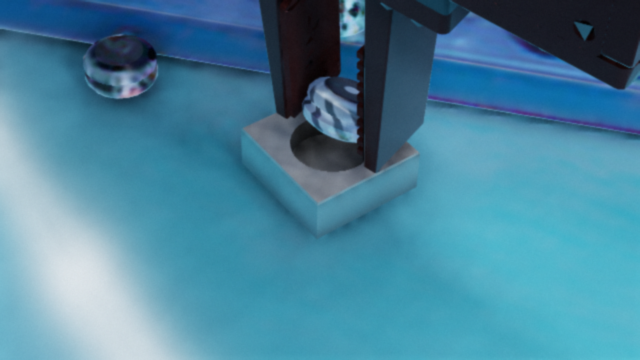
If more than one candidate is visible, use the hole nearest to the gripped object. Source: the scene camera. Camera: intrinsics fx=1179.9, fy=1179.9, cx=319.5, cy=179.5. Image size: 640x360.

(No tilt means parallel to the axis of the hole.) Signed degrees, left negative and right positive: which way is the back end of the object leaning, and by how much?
+18°
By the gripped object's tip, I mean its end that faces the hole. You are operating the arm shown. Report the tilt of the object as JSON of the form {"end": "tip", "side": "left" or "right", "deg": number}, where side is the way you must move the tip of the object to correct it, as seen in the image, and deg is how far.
{"end": "tip", "side": "right", "deg": 18}
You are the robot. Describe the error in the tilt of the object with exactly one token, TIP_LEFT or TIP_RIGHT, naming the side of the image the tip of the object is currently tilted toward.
TIP_LEFT
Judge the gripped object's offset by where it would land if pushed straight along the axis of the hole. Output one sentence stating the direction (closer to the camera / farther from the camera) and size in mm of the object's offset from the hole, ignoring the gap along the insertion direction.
The object is 3.2 mm closer to the camera.
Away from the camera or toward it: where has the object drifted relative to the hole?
Toward it
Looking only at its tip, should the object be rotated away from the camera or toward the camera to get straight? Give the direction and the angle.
Away from the camera, 18°
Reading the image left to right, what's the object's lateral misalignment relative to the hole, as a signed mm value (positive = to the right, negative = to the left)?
+1.4 mm
